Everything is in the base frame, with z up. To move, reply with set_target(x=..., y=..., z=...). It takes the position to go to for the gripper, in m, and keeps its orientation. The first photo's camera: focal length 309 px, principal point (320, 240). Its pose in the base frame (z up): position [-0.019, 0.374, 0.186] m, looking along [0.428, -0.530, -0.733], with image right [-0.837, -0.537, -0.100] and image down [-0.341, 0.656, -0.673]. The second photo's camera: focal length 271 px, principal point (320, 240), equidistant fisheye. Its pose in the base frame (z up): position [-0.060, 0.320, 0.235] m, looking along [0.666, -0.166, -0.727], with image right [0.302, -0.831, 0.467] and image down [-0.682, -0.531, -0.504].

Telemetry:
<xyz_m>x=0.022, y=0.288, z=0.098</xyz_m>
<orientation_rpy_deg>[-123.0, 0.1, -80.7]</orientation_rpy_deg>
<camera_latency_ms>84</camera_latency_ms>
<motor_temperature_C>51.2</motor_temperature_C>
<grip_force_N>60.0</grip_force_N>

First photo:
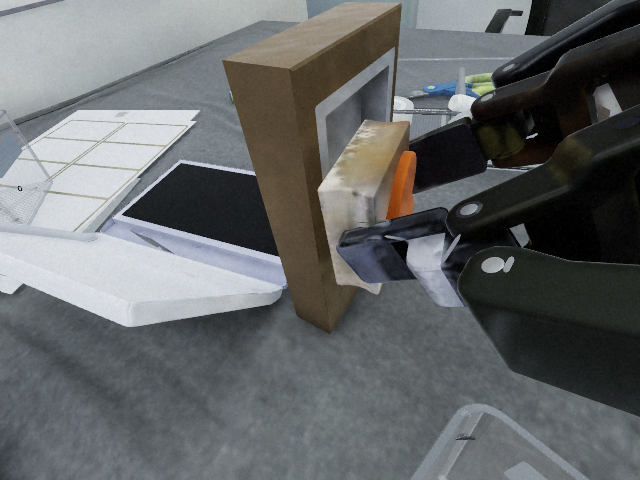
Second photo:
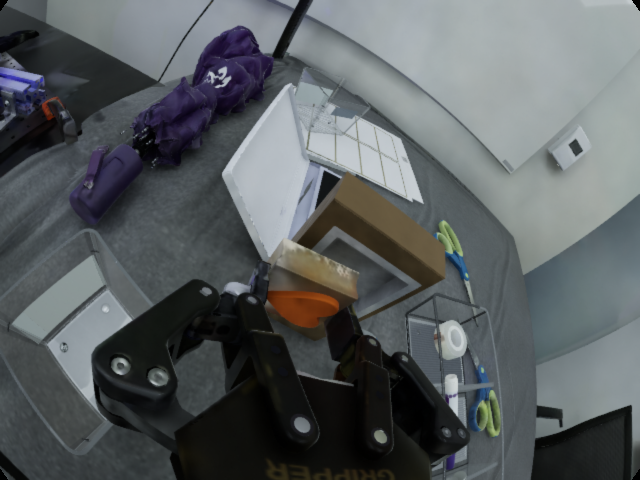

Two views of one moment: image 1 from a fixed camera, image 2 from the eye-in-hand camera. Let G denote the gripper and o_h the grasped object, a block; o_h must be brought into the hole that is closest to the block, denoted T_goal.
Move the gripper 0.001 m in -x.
set_target(x=0.021, y=0.288, z=0.098)
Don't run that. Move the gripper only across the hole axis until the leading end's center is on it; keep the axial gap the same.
set_target(x=0.022, y=0.262, z=0.106)
